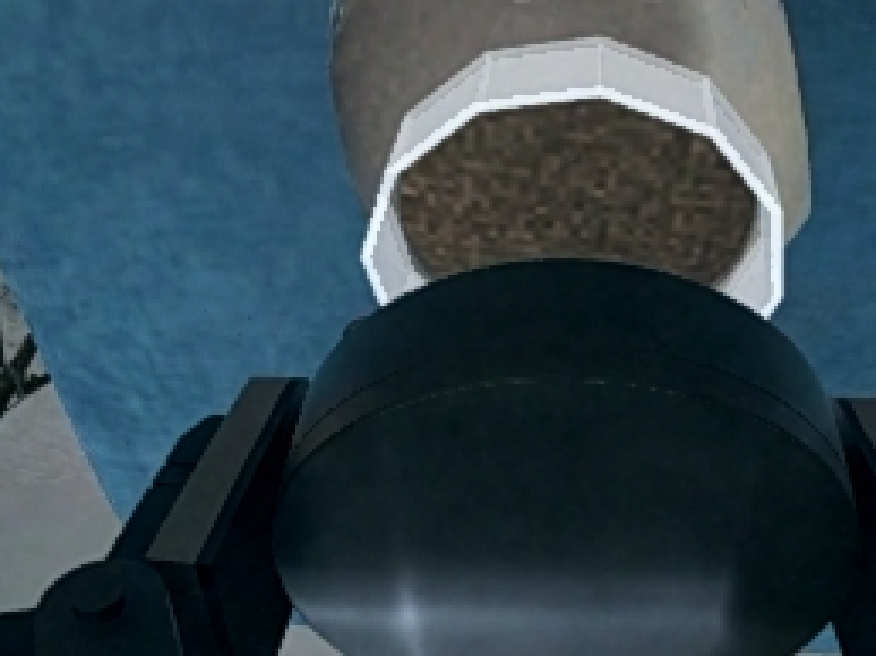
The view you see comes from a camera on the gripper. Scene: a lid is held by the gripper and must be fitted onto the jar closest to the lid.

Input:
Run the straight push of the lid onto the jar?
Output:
Not yet. Tilt the lid's back end 4° further from the camera, pivoting on its leading end. Shift the lid 7.9 mm nearer to the camera. Then slide it straight on.
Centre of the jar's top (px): [573, 276]
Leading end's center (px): [566, 476]
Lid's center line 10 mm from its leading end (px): [566, 543]
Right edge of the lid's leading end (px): [827, 478]
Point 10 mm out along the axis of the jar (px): [572, 327]
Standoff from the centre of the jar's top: 27.7 mm
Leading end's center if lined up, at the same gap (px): [569, 435]
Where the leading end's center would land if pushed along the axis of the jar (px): [571, 318]
